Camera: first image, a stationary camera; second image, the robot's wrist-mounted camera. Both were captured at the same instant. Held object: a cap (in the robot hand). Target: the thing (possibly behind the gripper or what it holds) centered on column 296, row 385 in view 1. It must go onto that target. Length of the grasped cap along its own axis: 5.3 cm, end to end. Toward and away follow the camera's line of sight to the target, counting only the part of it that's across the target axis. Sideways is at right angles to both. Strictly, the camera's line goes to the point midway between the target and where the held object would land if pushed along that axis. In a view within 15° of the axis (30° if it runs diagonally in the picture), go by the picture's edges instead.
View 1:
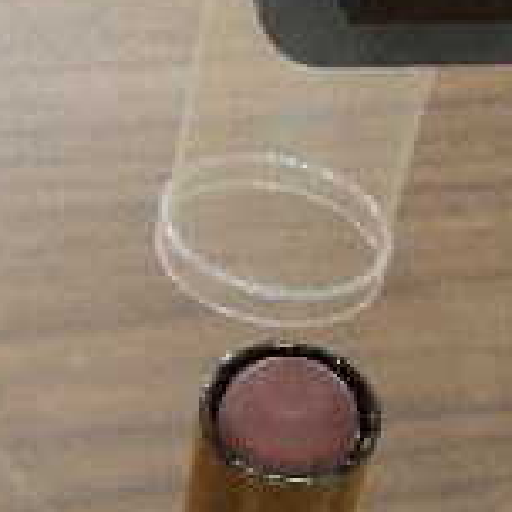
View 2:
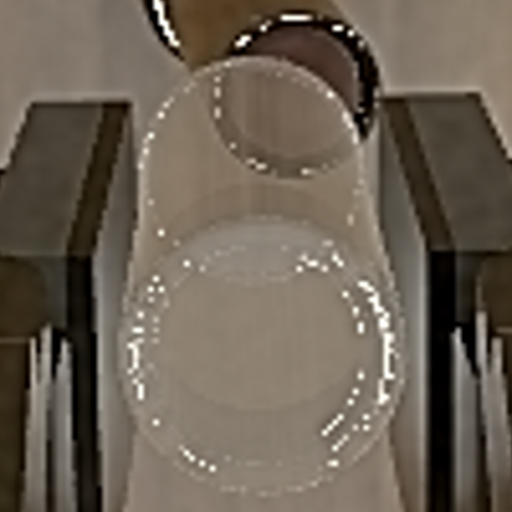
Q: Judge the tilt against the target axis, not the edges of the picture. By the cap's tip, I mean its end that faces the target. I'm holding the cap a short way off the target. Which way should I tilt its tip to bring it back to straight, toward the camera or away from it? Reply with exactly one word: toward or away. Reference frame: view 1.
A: away
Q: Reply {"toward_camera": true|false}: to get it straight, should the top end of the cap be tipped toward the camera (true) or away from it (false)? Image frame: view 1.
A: {"toward_camera": true}
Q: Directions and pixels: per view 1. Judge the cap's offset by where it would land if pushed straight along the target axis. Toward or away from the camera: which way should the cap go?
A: Toward the camera
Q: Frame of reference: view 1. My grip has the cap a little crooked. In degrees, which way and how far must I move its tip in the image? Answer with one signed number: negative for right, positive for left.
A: -2°
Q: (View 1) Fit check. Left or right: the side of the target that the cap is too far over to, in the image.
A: Left
